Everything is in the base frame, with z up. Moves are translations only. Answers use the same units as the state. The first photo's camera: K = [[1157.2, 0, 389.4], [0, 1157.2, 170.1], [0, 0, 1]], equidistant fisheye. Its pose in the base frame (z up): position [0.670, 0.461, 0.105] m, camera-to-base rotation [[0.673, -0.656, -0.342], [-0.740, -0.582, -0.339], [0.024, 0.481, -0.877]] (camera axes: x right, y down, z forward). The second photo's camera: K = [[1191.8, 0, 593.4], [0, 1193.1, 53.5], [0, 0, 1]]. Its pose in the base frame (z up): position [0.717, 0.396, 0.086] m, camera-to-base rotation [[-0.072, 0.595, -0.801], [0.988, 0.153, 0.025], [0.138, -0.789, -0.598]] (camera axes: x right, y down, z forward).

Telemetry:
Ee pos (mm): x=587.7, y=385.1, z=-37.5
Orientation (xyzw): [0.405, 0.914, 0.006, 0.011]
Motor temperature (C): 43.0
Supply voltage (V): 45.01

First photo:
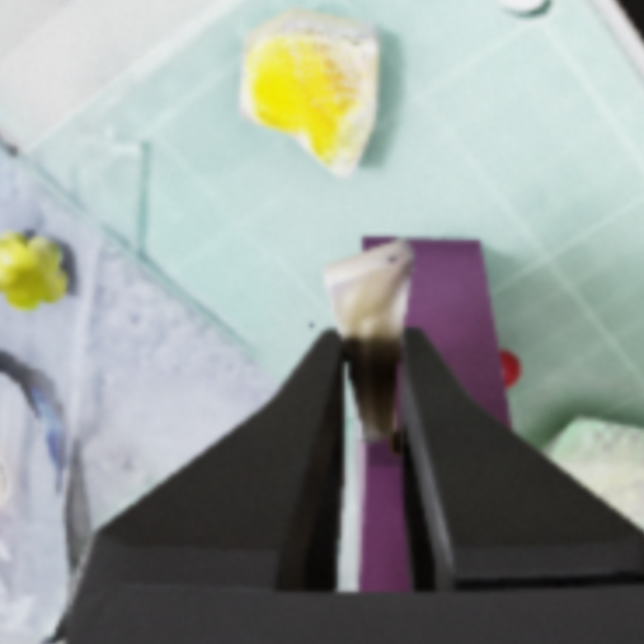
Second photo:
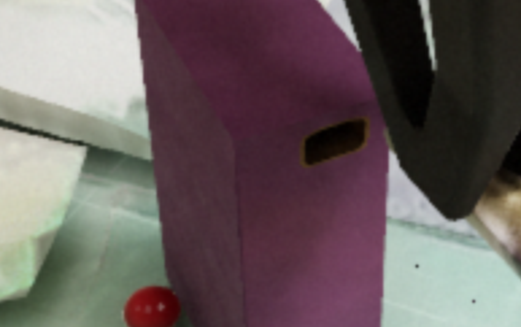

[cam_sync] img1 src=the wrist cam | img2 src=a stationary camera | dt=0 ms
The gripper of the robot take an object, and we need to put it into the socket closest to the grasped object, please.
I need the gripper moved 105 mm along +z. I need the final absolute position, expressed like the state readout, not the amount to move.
x=587.7, y=385.1, z=67.5
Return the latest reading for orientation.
[0.405, 0.914, 0.006, 0.011]
